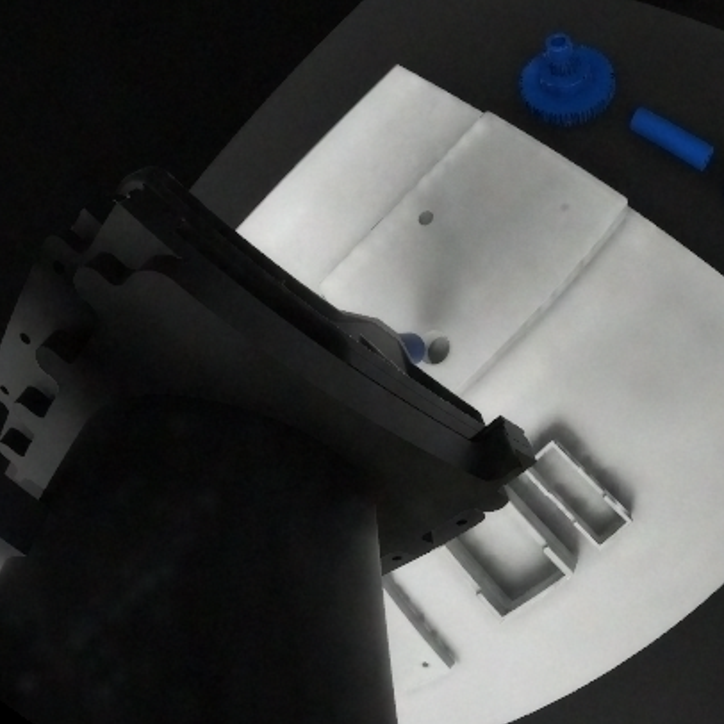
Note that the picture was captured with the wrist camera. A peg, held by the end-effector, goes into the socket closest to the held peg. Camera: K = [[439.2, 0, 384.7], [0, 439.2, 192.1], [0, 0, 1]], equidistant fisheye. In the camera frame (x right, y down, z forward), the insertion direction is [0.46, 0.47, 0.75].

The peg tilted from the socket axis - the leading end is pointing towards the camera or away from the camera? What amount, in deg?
Unclear from this view: probably between 22° towards and 10° away. A closer look or another angle would help.
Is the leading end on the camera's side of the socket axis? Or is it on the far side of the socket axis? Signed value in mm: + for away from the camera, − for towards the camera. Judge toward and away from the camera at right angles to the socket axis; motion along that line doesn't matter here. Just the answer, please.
2
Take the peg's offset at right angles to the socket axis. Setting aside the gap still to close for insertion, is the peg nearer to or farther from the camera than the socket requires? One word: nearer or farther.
farther
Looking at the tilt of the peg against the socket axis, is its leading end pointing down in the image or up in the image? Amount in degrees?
Can't tell exactly from this view: somewhere between 33° up and 1° up. I'd look again from closer, or from another side.
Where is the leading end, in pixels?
(409, 349)
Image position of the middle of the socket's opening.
(433, 347)
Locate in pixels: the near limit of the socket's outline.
(448, 353)
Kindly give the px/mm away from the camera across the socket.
1.8
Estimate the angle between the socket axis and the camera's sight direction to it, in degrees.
24
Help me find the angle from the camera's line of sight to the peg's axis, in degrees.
24
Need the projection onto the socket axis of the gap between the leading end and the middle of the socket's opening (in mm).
20
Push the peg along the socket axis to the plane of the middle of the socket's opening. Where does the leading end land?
(426, 355)
